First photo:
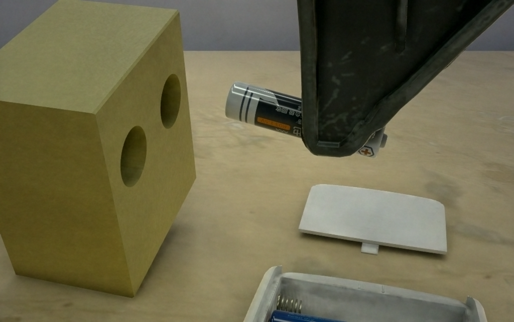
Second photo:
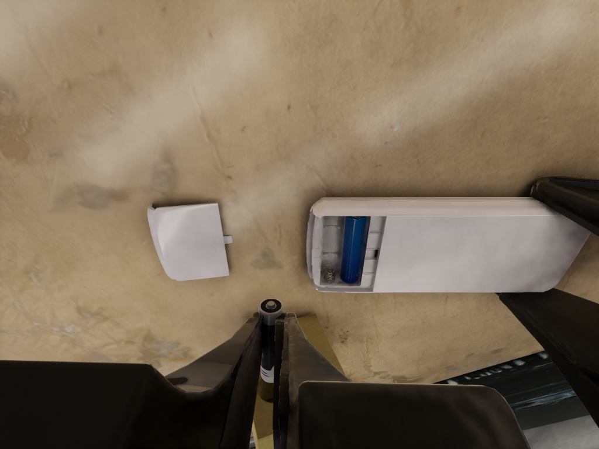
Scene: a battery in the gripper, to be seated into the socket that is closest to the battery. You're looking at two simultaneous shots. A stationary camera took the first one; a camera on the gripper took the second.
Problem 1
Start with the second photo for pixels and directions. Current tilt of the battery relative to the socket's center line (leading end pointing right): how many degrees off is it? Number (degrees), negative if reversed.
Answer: -1
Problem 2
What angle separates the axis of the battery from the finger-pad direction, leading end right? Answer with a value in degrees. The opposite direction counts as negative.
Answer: 0
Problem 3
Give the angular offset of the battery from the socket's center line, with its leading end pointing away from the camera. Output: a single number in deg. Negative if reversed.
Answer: -8
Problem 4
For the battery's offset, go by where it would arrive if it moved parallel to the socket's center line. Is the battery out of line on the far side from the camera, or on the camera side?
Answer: On the camera side, 2.9 mm.
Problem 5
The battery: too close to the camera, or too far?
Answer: Too close
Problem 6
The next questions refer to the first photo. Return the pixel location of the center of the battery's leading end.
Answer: (230, 98)
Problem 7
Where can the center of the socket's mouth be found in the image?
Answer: (170, 101)
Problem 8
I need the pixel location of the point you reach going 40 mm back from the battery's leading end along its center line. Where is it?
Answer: (372, 138)
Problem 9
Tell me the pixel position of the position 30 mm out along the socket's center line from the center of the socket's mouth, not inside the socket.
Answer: (274, 114)
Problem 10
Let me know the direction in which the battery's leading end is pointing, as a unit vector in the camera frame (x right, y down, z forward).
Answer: [-0.95, -0.27, 0.16]
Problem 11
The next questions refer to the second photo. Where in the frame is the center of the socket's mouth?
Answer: (272, 387)
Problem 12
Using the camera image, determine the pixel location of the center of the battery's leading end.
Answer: (271, 374)
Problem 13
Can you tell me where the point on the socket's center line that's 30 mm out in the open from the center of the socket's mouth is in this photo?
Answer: (271, 353)
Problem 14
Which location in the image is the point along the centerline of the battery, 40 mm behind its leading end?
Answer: (271, 309)
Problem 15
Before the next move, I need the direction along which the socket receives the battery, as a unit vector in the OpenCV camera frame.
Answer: [-0.03, 0.82, 0.57]
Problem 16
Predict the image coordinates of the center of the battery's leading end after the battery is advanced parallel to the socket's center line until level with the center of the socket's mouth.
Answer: (272, 392)
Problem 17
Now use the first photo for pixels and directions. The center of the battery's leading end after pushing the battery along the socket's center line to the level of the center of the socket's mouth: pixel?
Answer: (171, 91)
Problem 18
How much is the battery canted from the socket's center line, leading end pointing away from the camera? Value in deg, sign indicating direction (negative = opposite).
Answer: -2
